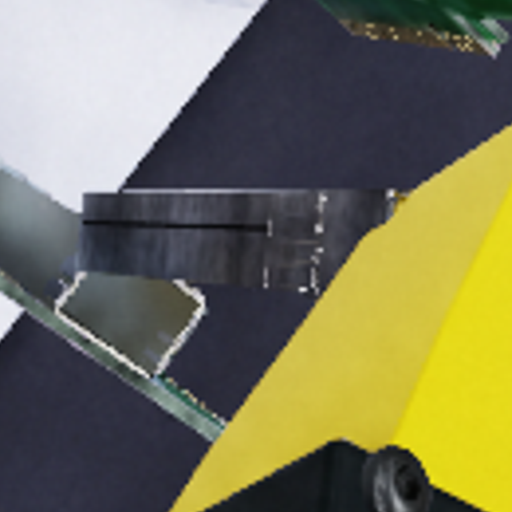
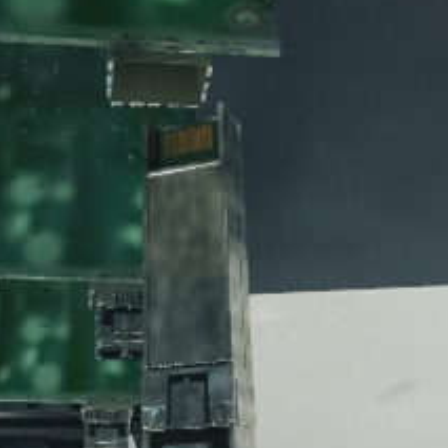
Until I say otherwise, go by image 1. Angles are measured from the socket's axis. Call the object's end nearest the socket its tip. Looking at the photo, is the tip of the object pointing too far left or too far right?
It's pointing too far left.
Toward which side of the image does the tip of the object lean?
Left
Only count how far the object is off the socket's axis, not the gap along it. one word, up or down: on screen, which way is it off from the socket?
up
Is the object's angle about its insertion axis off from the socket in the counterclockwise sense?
Yes.
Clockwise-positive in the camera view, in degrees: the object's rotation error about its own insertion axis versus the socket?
-30°
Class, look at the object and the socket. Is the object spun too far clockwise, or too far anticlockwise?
anticlockwise
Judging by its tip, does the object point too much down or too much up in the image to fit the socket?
down
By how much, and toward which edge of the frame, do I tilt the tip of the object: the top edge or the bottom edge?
9° toward the top edge
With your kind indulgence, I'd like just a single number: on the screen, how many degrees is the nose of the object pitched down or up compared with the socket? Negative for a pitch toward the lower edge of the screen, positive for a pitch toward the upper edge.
-9°
